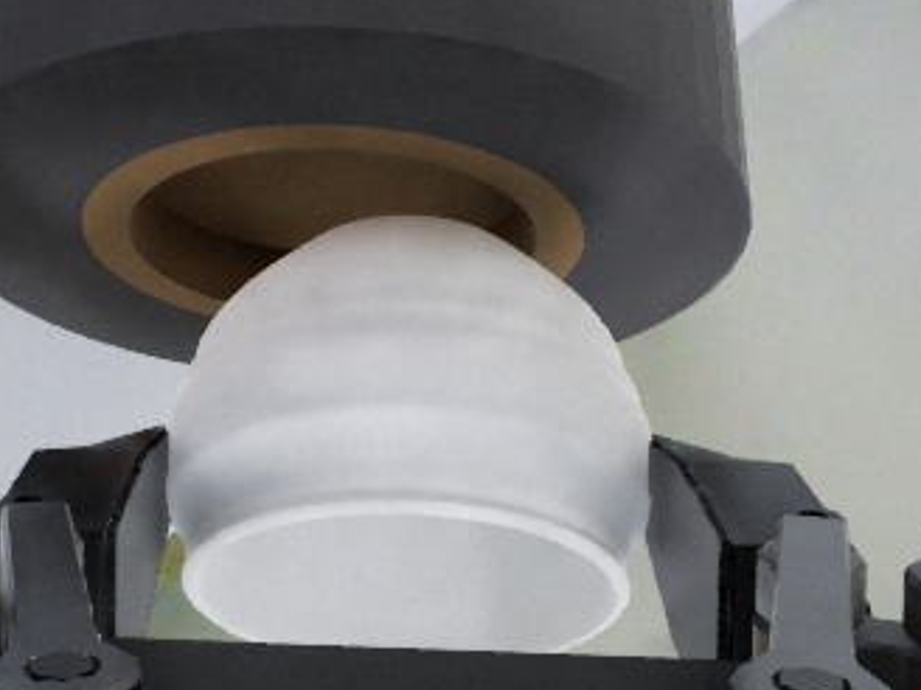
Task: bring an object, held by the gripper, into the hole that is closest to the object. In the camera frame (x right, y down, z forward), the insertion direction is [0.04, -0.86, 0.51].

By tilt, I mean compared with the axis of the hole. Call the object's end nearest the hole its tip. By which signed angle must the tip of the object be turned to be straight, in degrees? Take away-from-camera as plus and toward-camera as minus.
-7.1°

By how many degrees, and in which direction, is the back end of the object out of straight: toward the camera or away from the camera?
7.1°, toward the camera
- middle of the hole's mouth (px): (332, 241)
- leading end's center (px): (409, 273)
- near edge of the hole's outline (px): (330, 148)
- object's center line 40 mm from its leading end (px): (405, 558)
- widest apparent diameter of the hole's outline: 408 px
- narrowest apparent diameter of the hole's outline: 169 px
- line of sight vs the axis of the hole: 65.8°
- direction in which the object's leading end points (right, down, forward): [0.04, -0.79, 0.62]
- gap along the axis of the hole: 5 mm
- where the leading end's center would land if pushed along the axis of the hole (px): (410, 242)
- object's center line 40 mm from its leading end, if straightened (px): (405, 571)
